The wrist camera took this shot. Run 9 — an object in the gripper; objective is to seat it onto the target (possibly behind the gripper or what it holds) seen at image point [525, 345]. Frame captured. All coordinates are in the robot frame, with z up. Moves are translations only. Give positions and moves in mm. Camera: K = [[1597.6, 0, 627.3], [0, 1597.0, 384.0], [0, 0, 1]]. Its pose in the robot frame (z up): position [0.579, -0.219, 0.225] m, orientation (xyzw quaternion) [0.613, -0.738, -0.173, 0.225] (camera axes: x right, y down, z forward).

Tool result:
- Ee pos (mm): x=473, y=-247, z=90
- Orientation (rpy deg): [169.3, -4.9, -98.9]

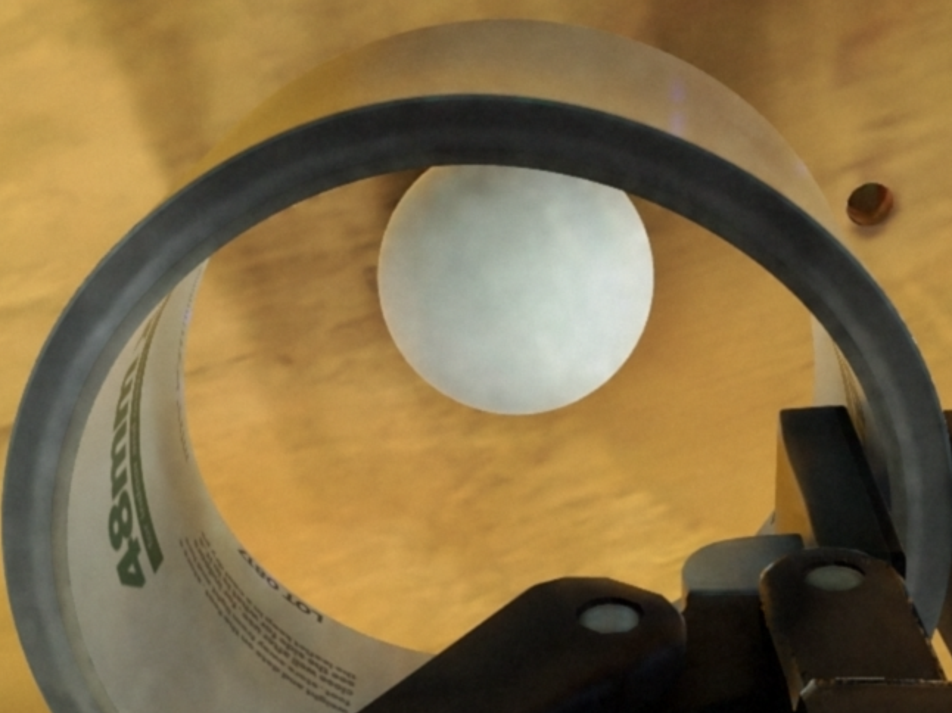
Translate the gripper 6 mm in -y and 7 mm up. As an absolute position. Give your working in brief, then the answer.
Now at x=473, y=-247, z=90
Move by x=0, y=-6, z=7
x: 473 + 0 = 473
y: -247 - 6 = -253
z: 90 + 7 = 97
Answer: x=473, y=-253, z=97
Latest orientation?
[169.3, -4.9, -98.9]
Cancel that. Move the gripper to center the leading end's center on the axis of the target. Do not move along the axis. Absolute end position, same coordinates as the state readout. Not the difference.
x=467, y=-251, z=90
